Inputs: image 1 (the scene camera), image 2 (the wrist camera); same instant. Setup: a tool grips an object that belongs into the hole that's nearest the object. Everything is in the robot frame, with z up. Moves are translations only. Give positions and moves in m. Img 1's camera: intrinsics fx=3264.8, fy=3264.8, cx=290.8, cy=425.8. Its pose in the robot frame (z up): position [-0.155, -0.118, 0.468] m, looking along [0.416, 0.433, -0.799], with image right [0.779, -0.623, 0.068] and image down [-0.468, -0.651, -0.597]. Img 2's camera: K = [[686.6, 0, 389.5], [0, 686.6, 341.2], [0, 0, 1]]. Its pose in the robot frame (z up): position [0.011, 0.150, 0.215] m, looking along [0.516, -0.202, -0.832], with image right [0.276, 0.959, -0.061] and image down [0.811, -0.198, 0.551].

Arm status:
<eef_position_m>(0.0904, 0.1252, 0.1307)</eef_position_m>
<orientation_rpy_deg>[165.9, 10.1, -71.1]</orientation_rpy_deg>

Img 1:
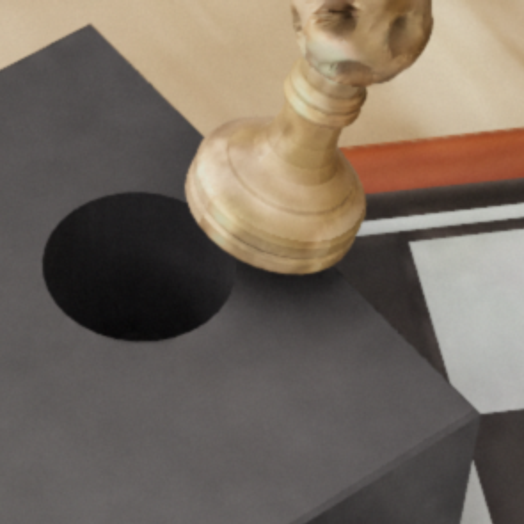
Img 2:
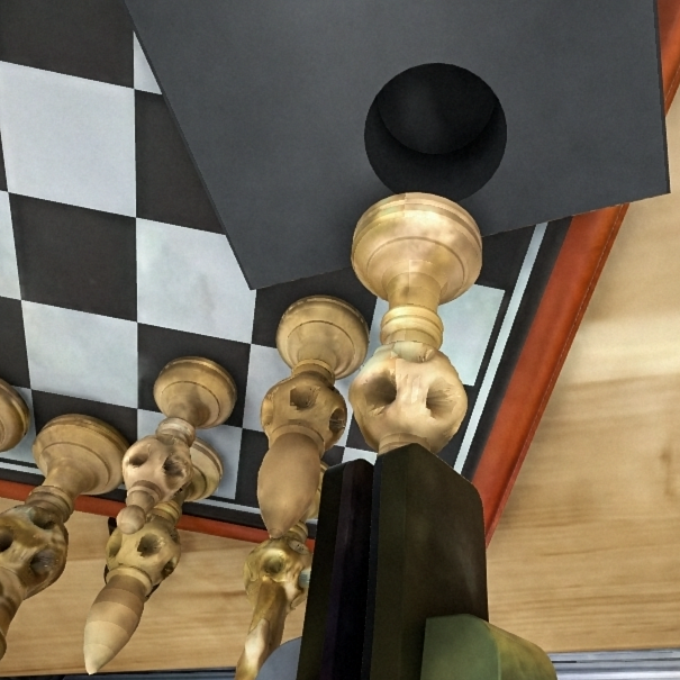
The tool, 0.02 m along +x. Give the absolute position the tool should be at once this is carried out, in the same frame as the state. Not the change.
(0.1104, 0.1252, 0.1307)
